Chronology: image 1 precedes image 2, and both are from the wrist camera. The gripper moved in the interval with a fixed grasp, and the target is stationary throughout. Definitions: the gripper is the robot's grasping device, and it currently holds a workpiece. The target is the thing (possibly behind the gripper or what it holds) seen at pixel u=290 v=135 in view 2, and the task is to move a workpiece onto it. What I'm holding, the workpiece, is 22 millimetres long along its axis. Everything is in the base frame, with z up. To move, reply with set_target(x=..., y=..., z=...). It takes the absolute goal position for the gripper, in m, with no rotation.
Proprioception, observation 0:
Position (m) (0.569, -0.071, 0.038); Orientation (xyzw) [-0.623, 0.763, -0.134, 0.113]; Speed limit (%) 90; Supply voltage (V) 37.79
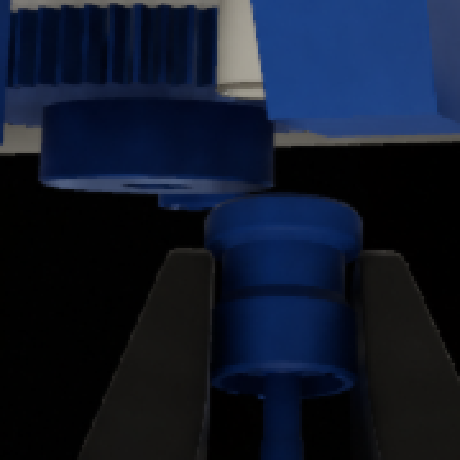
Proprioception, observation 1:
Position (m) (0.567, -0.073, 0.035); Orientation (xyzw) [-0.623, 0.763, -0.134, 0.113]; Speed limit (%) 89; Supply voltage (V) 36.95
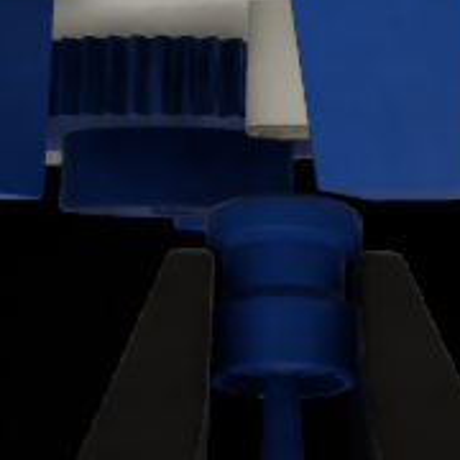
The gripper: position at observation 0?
(0.569, -0.071, 0.038)

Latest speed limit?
89%

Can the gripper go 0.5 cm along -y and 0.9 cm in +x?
set_target(x=0.576, y=-0.078, z=0.035)
